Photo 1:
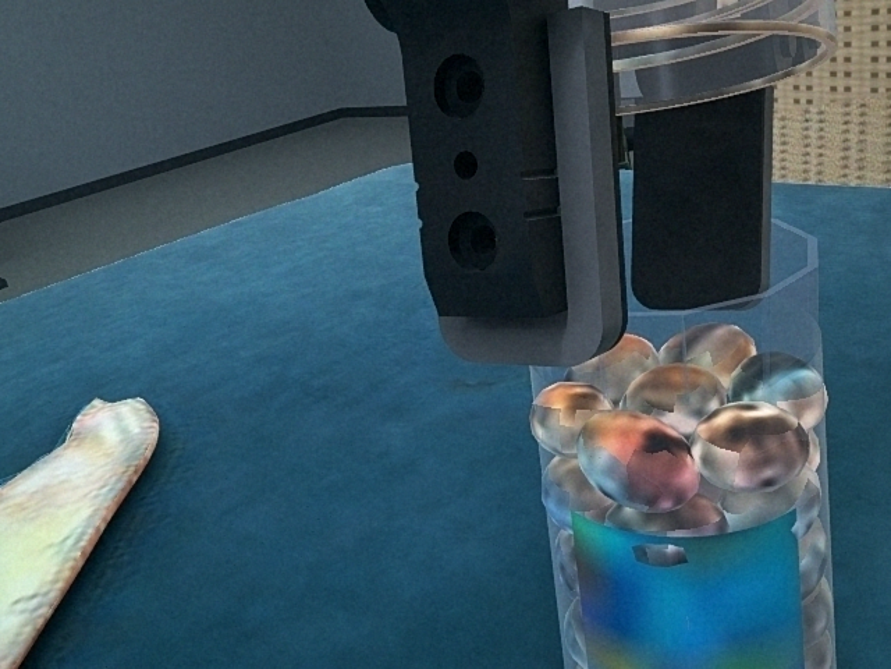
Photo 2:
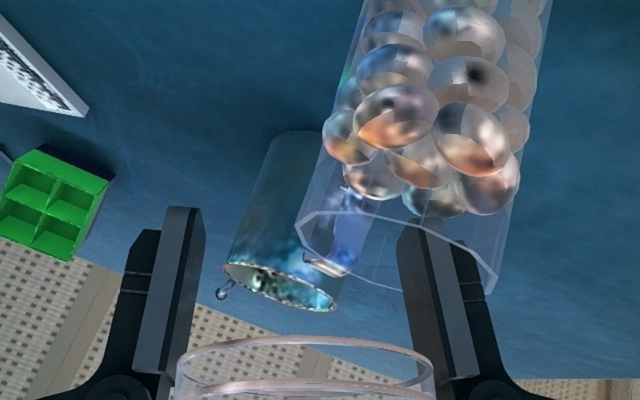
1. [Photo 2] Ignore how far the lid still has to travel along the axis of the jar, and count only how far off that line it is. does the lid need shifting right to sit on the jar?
yes
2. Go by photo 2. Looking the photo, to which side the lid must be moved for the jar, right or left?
Right
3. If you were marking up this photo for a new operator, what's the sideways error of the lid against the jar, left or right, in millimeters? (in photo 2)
Left, 11.5 mm
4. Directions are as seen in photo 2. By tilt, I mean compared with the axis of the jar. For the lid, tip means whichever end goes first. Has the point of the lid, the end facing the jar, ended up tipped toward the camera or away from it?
Away from it
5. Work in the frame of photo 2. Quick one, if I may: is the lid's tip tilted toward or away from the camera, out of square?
Away
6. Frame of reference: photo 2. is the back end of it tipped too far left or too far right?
right
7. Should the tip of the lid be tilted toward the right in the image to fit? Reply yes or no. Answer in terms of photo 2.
yes
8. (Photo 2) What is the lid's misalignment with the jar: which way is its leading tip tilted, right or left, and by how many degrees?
Left, 17.5 degrees
